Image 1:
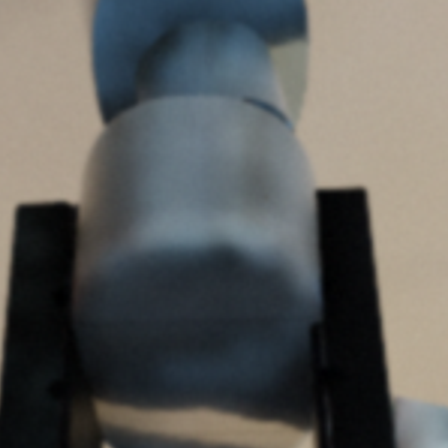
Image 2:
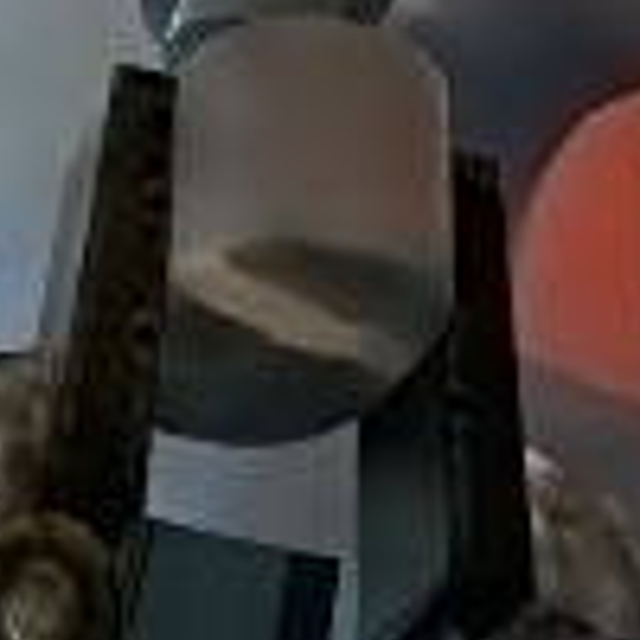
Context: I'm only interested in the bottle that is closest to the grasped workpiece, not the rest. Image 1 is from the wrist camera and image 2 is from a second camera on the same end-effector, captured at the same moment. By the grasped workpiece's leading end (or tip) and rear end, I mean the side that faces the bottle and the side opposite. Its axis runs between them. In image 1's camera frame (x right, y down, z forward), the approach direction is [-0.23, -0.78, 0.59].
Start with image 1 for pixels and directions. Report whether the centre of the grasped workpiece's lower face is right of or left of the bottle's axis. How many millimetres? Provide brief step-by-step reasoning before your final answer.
Leading end at (203, 238), bottle at (223, 153)
Gap along the axis ≈ 9.1 mm
Pushed straight on, it lands at (189, 182)
Its miss has a component of 40.3 px left
Scale that way ≈ 8.12 px/mm
Offset = 40.3 / 8.12 = 5.0 mm
So: Left, 5.0 mm

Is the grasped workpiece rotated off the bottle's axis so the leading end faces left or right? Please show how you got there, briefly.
Leading end at (203, 238)
20 mm back along its center line: (202, 375)
If it were straight, that would be at (236, 377)
The difference has a component of 32.2 px left
At about 9.19 px/mm, that's 32.2 / 9.19 = 3.5 mm
Its rear end leans asin(3.5 / 20) = 10° that way, so its leading end points right
So: Right

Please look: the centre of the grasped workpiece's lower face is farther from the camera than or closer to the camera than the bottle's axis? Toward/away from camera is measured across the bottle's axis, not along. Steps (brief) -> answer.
Image 1: leading end at (203, 238), bottle at (223, 153)
Image 2: leading end at (276, 142), bottle at (242, 74)
Let g be the gap along the axis, d the offset away from image 1's camera, and s the offset to the right in image 1
s ≈ -5.0 mm
In image 1 it looks 9.2 mm out along the axis: 0.74 g + 0.68 d + 0.02 s = 9.2
In image 2 it looks 5.2 mm out along the axis: 0.8 g - 0.6 d - 0.03 s = 5.2
Solving: g = 9.1 mm, d = 3.7 mm
So: Farther

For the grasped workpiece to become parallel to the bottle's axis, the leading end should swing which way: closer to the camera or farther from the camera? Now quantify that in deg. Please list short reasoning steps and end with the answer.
If it were straight, the grasped workpiece would be seen about 51° from end-on
It's seen about 48° from end-on
Its rear end leans 51 - 48 = 3° closer to the camera, so its leading end points farther from the camera
So: Closer, 3 degrees
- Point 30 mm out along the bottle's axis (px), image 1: (277, 354)
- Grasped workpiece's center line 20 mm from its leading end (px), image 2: (264, 351)
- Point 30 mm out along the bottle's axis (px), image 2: (165, 346)
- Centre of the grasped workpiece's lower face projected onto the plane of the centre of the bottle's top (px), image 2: (295, 68)

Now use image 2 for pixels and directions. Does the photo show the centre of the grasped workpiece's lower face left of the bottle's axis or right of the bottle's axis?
Right

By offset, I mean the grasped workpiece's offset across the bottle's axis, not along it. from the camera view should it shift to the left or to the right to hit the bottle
to the left

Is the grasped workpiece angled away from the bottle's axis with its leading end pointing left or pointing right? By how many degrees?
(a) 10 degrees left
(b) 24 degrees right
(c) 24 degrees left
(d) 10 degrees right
a

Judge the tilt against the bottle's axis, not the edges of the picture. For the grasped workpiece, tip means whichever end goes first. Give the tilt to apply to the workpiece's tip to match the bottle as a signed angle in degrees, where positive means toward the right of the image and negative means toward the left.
+10°
